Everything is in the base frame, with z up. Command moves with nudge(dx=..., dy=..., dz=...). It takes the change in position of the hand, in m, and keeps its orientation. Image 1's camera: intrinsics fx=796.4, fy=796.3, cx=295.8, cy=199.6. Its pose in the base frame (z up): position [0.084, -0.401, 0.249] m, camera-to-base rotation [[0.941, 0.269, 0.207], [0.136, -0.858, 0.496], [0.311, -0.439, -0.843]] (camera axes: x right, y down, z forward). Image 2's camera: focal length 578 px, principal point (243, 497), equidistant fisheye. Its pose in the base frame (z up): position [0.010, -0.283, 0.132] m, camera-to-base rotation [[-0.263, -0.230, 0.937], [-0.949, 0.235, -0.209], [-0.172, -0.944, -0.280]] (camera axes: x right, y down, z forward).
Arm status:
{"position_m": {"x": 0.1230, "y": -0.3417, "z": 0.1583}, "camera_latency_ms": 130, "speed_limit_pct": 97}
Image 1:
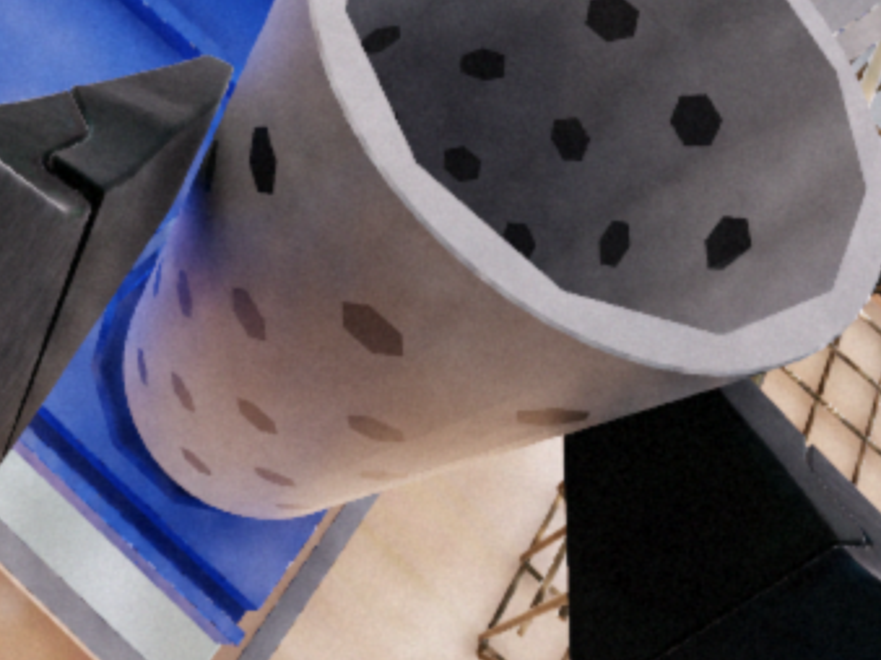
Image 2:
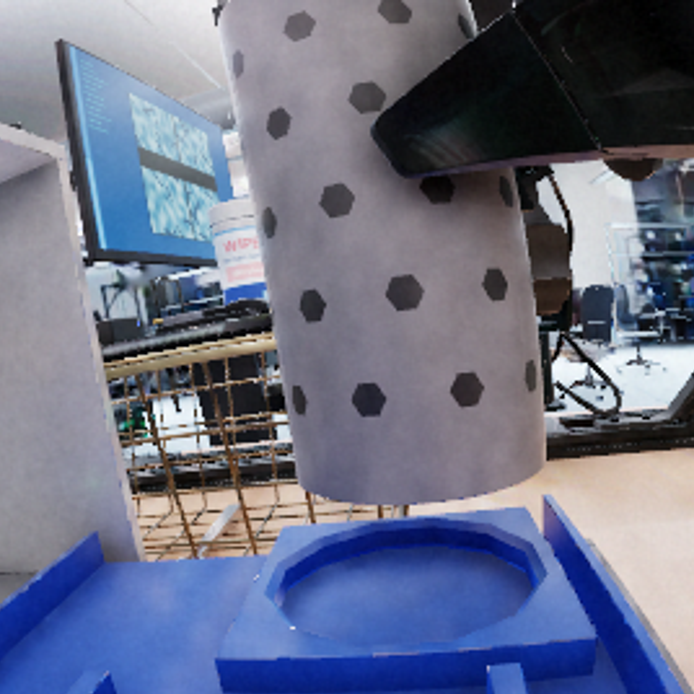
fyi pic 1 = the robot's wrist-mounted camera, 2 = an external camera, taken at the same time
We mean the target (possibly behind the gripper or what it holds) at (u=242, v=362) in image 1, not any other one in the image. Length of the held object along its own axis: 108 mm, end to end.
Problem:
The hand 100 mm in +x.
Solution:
nudge(dx=0.1000, dy=0.0000, dz=0.0000)
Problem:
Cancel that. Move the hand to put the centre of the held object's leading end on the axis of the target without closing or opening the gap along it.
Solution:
nudge(dx=-0.0005, dy=0.0071, dz=0.0000)
